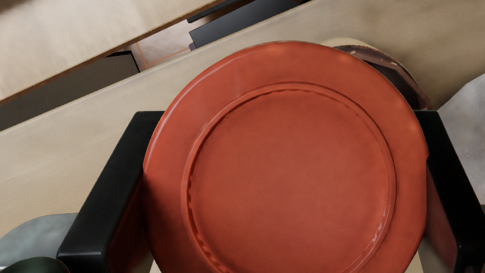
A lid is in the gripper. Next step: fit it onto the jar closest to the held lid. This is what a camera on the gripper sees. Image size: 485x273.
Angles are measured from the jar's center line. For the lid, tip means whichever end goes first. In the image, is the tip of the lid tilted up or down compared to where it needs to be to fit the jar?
down
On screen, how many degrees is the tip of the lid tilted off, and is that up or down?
4°, down
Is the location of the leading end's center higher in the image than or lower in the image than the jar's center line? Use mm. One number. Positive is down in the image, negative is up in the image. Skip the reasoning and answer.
-1.4
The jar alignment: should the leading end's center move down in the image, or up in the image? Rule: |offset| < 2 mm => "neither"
neither
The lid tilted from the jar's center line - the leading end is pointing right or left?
left
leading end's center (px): x=287, y=166
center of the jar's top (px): x=352, y=138
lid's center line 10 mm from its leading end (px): x=288, y=178
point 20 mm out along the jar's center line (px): x=356, y=159
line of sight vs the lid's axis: 14°
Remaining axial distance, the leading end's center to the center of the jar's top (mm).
Unclear from nearly end-on: about 21 to 36 mm. A look from the side would help.
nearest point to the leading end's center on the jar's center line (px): x=358, y=173
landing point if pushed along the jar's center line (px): x=298, y=133
